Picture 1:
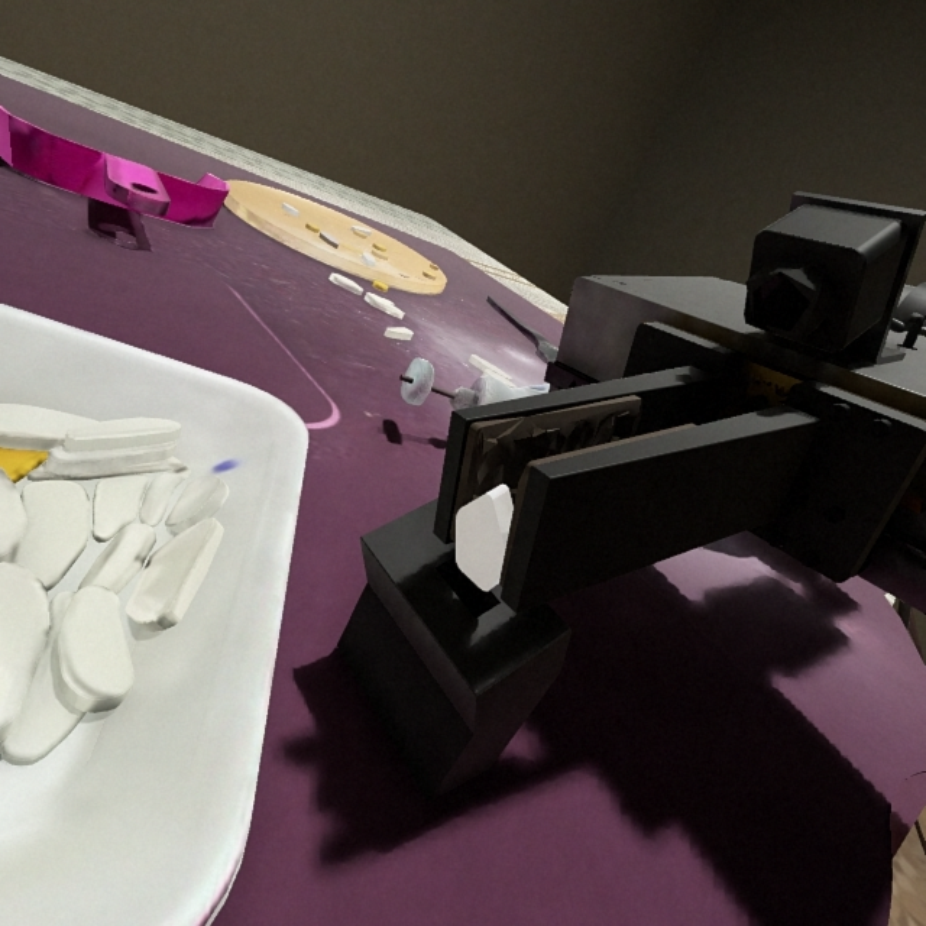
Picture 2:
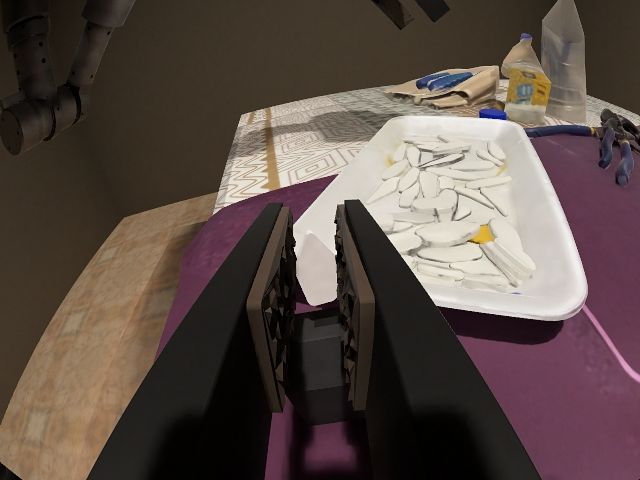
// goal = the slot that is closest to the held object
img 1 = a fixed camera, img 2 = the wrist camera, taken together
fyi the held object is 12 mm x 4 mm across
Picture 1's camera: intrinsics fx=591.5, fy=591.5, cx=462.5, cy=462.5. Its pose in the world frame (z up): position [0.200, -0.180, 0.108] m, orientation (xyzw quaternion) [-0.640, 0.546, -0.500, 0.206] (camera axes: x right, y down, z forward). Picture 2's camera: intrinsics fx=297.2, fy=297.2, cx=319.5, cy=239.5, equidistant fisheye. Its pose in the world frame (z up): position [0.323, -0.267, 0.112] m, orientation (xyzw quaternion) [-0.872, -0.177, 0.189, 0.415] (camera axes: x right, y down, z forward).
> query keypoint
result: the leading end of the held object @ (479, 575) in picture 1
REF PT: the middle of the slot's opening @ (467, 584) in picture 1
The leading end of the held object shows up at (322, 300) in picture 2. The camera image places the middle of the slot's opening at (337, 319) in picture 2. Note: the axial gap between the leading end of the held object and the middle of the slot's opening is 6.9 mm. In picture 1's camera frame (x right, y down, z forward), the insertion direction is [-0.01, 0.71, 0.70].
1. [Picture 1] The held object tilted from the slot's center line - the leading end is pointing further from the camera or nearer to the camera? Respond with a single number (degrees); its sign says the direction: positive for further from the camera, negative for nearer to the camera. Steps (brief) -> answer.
If it were straight, the held object would be seen about 35° from end-on
It's seen about 42° from end-on
Its back end leans 42 - 35 = 7° further from the camera, so its leading end points nearer to the camera
Final answer: -7
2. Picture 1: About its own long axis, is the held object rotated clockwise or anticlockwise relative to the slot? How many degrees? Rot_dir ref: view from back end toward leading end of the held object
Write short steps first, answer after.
Across its leading end, its midline runs from (462, 561) to (495, 589)
Matched to the slot, that would run from (465, 560) to (493, 591)
So it's rolled about 9° anticlockwise
Final answer: Anticlockwise, 9 degrees
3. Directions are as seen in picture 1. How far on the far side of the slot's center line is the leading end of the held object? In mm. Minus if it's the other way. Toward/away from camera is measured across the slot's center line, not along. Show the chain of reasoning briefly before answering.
Picture 1: leading end at (479, 575), slot at (467, 584)
Picture 2: leading end at (322, 300), slot at (337, 319)
Let g be the gap along the axis, d the offset away from picture 1's camera, and s the offset to the right in picture 1
s ≈ 2.2 mm
In picture 1 it looks 1.8 mm out along the axis: 0.56 g + 0.83 d - 0.01 s = 1.8
In picture 2 it looks 6.3 mm out along the axis: 0.93 g - 0.24 d - 0.29 s = 6.3
Solving: g = 6.8 mm, d = -2.4 mm
Final answer: -2.4
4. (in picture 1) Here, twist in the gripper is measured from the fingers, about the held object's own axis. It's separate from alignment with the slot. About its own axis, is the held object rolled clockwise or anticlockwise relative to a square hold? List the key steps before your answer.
Across its leading end, its midline runs from (462, 561) to (495, 589)
Square in the fingers, that would run from (465, 560) to (493, 591)
So it's rolled about 9° anticlockwise
Final answer: Anticlockwise
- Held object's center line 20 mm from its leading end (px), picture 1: (495, 495)
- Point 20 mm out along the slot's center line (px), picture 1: (469, 519)
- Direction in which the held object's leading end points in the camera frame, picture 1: [-0.12, 0.78, 0.61]
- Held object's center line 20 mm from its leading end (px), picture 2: (311, 236)
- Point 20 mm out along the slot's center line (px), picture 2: (325, 255)
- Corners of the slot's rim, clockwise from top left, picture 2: (314, 319), (359, 311), (361, 319), (314, 327)
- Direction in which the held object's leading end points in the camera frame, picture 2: [0.16, 0.95, 0.26]
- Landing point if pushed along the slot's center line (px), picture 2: (326, 321)
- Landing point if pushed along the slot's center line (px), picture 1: (477, 595)
